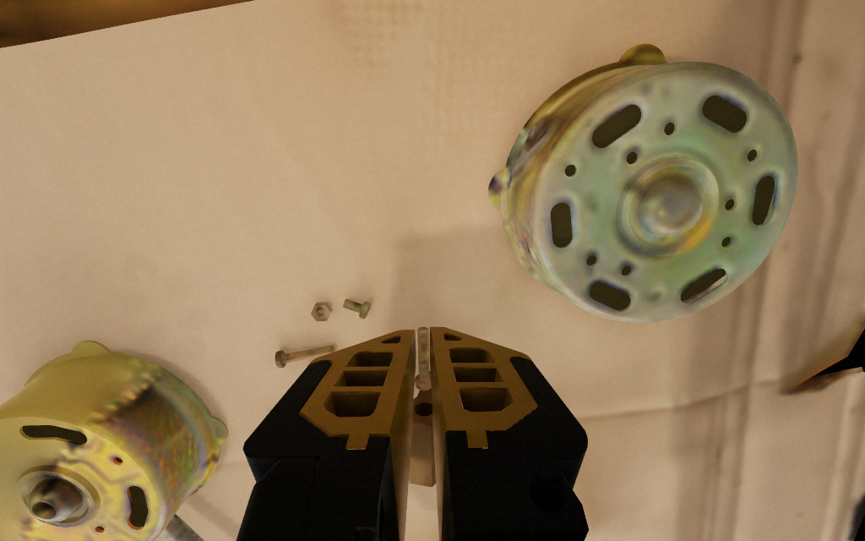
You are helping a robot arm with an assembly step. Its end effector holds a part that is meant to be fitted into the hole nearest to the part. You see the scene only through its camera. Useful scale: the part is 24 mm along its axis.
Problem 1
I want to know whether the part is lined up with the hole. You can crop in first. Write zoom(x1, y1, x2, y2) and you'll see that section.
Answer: zoom(330, 310, 500, 480)
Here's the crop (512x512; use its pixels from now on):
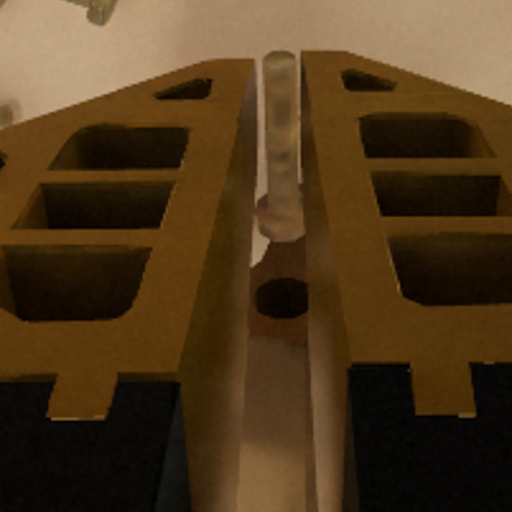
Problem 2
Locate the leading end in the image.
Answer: [283, 222]
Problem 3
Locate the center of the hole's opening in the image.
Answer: [283, 298]
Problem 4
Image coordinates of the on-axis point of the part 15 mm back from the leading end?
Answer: [281, 119]
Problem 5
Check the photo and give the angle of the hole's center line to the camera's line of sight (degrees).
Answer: 52
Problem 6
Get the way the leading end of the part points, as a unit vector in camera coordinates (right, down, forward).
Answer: [0.01, 0.89, 0.45]
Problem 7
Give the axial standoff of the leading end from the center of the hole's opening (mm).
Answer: 10.2
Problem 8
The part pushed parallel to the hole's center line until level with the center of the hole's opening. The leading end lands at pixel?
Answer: [284, 294]
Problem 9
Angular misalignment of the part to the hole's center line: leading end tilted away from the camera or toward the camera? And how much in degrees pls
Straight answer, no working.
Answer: 8° away
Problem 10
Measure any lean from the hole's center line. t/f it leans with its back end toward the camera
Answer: true
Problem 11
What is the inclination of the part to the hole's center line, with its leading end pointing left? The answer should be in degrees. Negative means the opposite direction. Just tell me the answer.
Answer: 0
